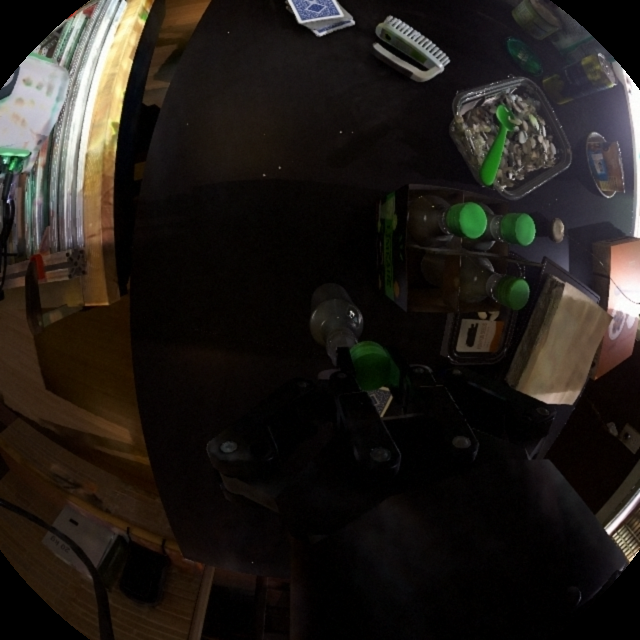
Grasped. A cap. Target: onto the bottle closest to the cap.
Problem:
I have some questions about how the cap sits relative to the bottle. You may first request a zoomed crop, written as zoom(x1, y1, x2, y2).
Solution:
zoom(310, 300, 410, 400)
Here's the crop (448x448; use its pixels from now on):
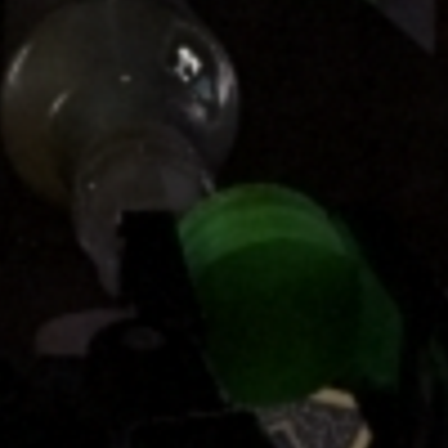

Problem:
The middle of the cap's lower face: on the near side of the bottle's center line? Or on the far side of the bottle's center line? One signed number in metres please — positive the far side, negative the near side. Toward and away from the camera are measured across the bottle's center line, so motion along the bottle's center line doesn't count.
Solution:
-0.0044

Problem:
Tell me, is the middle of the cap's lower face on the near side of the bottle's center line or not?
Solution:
Yes

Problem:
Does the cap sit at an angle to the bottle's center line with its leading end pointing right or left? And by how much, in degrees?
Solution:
0°

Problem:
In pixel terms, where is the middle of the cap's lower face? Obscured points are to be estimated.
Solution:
[251, 266]

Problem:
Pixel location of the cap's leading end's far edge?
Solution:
[273, 339]

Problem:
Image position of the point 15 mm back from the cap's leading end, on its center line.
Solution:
[271, 318]

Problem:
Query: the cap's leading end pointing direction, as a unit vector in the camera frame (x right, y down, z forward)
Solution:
[-0.02, -0.31, 0.95]

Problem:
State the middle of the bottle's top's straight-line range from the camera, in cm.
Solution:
19.1 cm

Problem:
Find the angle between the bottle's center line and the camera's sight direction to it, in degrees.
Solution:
27°

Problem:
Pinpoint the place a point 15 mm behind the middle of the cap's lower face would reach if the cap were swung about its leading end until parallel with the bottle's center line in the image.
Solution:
[272, 318]

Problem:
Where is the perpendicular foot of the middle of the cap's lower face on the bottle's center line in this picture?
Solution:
[174, 321]

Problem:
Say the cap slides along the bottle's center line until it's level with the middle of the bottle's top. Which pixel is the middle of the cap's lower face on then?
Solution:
[225, 204]
